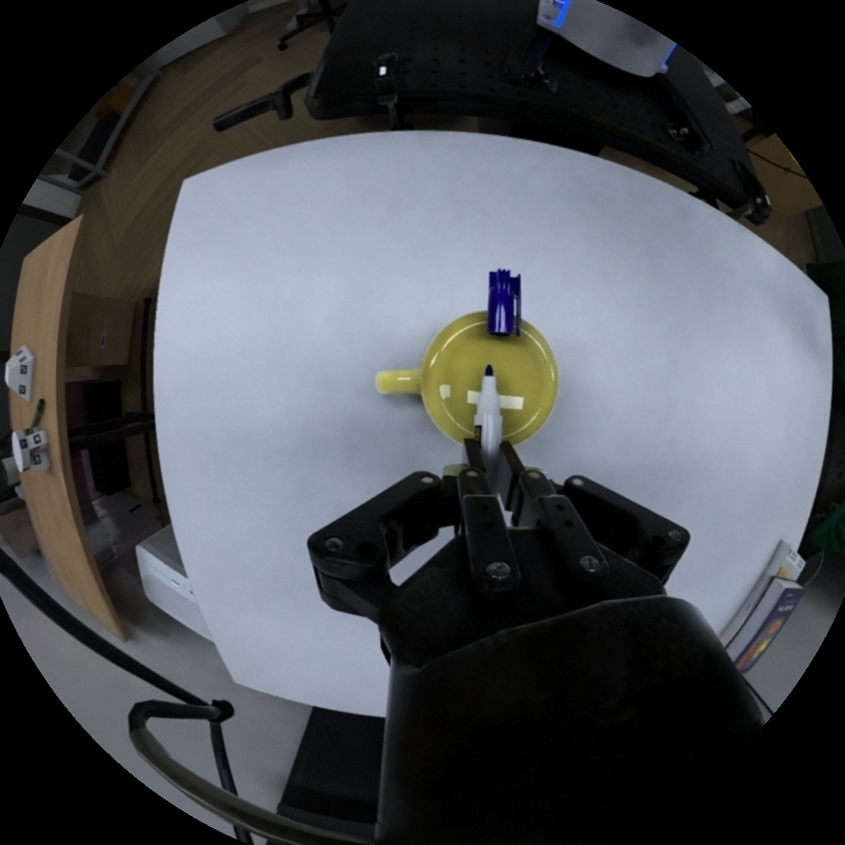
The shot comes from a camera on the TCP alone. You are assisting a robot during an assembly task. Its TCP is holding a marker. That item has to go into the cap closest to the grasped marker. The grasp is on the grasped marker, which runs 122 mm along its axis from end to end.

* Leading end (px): [489, 364]
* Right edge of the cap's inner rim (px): [511, 335]

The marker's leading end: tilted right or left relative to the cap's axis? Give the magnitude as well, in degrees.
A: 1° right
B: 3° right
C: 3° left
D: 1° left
C

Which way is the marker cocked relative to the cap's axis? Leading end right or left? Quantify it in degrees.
Left, 3°
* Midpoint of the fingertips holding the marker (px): [484, 456]
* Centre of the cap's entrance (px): [499, 334]
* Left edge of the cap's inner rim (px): [488, 333]
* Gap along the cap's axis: 18 mm
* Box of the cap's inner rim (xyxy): [488, 332, 511, 335]

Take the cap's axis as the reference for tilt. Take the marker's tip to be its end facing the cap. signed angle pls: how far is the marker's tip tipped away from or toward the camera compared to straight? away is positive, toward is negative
+12°
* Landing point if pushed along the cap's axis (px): [490, 331]
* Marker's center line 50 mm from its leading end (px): [487, 455]

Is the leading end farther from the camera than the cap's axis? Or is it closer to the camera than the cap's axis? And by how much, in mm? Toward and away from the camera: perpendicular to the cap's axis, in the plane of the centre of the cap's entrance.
Can't tell exactly from this view: probably between 13 mm closer and 5 mm farther. A closer look or another angle would help.
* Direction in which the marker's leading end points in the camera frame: [0.04, -1.00, 0.06]
